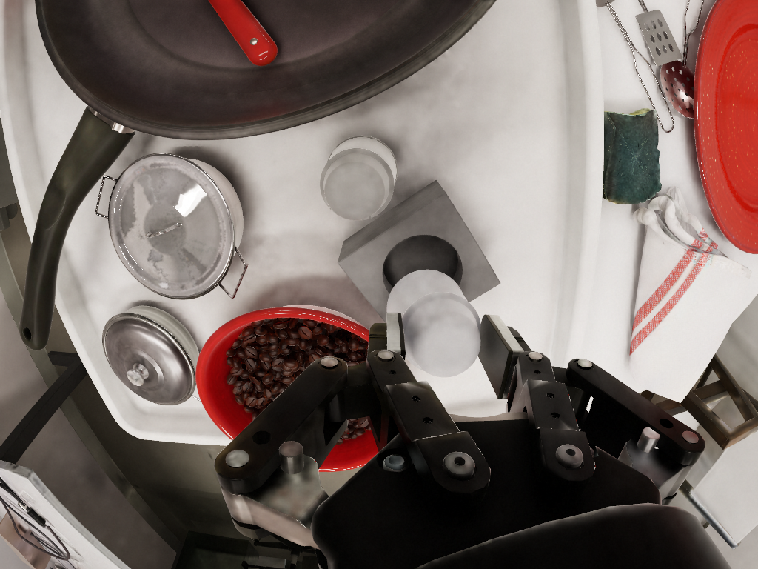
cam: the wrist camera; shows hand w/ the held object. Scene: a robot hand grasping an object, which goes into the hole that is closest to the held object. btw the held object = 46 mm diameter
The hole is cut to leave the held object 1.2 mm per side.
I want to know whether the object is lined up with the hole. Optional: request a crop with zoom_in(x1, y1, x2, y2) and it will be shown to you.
zoom_in(270, 140, 570, 440)
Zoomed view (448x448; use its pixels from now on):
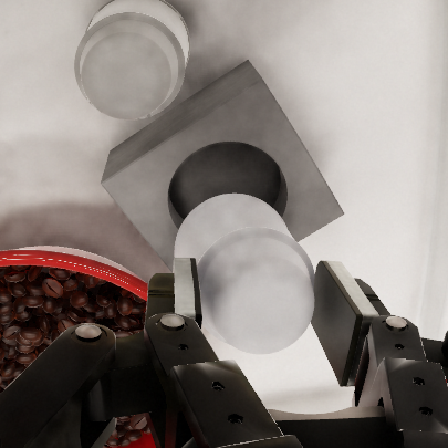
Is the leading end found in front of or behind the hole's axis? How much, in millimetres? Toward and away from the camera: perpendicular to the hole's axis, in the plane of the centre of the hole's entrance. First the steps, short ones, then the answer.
Leading end at [232, 251], hole at [228, 198]
Gap along the axis ≈ 13.7 mm
Pushed straight in, it lands at [229, 235]
Its miss has a component of 35.7 px away from the viewer
Scale that way ≈ 2.2 px/mm
Offset = 35.7 / 2.2 = 16.2 mm
=> 16.2 mm behind
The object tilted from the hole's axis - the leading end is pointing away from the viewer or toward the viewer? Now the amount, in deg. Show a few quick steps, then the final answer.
If it were straight, the object would be seen about 30° from end-on
It's seen about 16° from end-on
Its rear end leans 30 - 16 = 14° toward the viewer, so its leading end points away from the viewer
=> 14° away
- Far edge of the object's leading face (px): [245, 305]
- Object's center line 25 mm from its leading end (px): [242, 268]
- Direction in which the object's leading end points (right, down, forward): [-0.01, -0.17, 0.99]
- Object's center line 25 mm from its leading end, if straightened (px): [239, 286]
